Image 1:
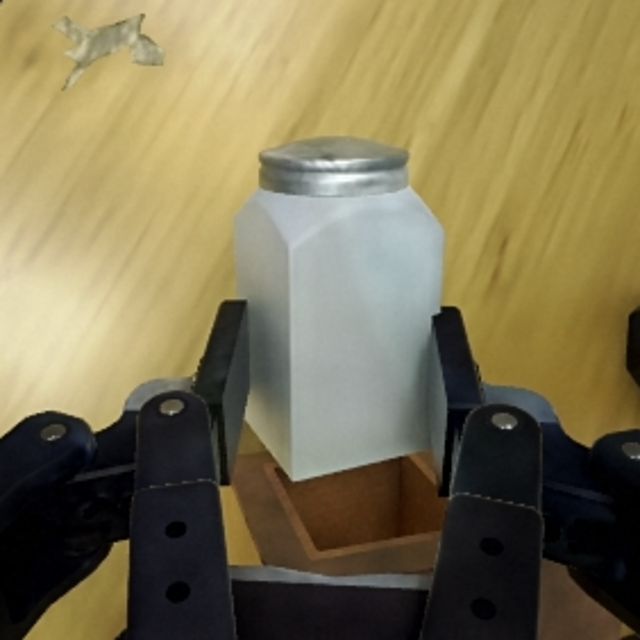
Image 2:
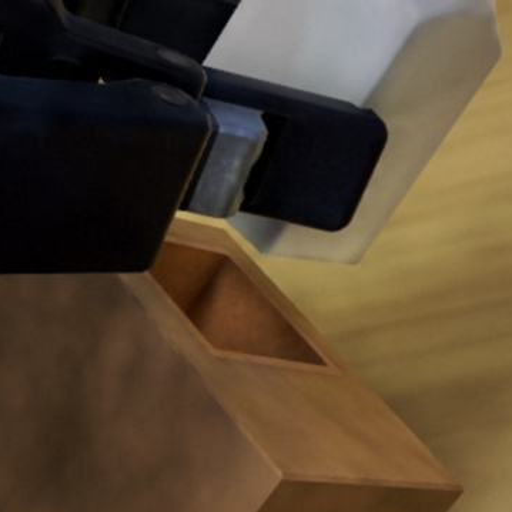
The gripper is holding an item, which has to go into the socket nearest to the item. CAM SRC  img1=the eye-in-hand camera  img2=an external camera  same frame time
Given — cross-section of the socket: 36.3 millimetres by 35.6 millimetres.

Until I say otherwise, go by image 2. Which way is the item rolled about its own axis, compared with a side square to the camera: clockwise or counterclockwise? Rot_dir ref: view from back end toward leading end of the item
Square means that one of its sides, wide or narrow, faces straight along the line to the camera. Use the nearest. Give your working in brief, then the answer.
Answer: Across its leading end, its midline runs from [199, 160] to [312, 262]
Square to the camera, that would run from [180, 162] to [328, 257]
So it's rolled about 31° clockwise
So: Clockwise

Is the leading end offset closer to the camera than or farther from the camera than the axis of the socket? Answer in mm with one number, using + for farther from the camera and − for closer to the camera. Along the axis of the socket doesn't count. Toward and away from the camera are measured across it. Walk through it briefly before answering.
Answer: Image 2: leading end at [253, 210], socket at [221, 298]
Image 1: leading end at [331, 431], socket at [365, 494]
Let g be the gap along the axis, d the offset away from image 2's camera, and s the offset to the right in image 2
s ≈ -4.7 mm
In image 2 it looks 17.8 mm out along the axis: 0.95 g + 0.33 d = 17.8
In image 1 it looks -8.4 mm across the axis (right is positive): -0.87 d + 0.5 s = -8.4
Solving: g = 16.3 mm, d = 7.0 mm
So: +7.0

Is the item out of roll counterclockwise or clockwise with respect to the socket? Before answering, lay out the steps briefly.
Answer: Across its leading end, its midline runs from [199, 160] to [312, 262]
Matched to the socket, that would run from [204, 161] to [306, 261]
So it's rolled about 6° counterclockwise
So: Counterclockwise

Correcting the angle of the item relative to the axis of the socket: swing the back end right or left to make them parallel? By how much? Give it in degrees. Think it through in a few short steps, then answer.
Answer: Leading end at [253, 210]
30 mm back along its center line: [337, 81]
If it were straight, that would be at [341, 84]
The difference has a component of 4.9 px left
At about 5.3 px/mm, that's 4.9 / 5.3 = 0.9 mm
Its back end leans asin(0.9 / 30) = 2° that way, so its leading end points right
So: 2 degrees right

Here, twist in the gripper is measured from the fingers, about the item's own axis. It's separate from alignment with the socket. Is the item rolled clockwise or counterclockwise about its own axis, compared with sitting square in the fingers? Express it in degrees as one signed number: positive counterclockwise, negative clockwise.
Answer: +27
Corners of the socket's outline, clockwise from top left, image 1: [273, 467], [402, 449], [471, 525], [317, 551]
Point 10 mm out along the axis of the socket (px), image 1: [366, 456]
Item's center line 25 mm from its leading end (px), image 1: [332, 331]
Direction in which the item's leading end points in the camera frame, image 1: [0.02, 0.96, 0.29]
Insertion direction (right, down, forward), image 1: [0.00, 0.96, 0.26]
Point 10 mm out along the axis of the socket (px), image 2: [249, 258]
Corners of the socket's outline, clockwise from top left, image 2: [111, 228], [227, 254], [329, 366], [214, 348]
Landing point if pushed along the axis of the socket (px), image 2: [208, 275]
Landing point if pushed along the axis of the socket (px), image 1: [330, 492]
